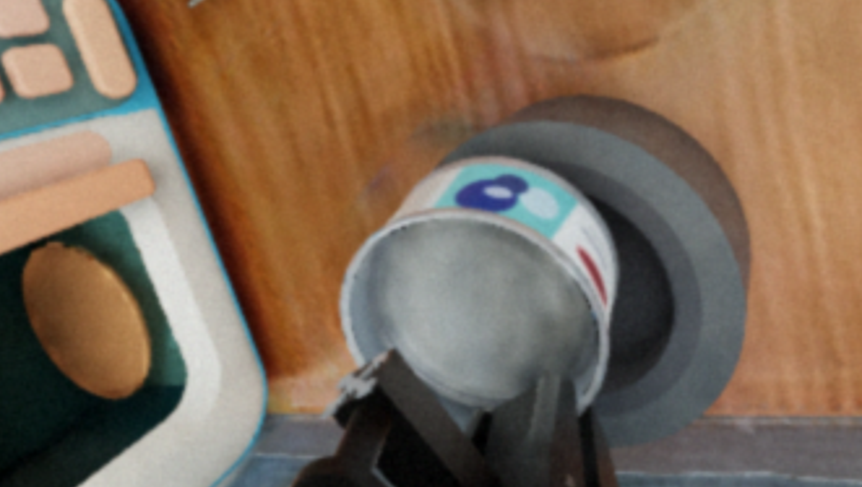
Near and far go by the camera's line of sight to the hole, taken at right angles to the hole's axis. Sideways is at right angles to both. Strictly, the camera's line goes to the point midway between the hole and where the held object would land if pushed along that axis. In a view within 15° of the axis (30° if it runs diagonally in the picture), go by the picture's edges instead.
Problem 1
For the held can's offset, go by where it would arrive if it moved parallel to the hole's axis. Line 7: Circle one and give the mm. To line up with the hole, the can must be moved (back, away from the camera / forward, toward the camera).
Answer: Back, away from the camera, 2.5 mm
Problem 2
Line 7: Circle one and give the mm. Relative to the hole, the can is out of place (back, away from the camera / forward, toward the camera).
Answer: Forward, toward the camera, 2.5 mm
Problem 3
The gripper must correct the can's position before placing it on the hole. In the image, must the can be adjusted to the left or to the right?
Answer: To the right
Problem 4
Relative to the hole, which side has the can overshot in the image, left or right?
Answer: Left
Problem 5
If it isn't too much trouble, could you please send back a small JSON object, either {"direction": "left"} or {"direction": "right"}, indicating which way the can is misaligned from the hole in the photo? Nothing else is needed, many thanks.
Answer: {"direction": "left"}
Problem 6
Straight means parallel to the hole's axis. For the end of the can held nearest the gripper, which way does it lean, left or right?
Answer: right
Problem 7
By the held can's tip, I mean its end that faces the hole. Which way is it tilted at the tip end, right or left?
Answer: left
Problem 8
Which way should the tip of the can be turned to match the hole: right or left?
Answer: Right
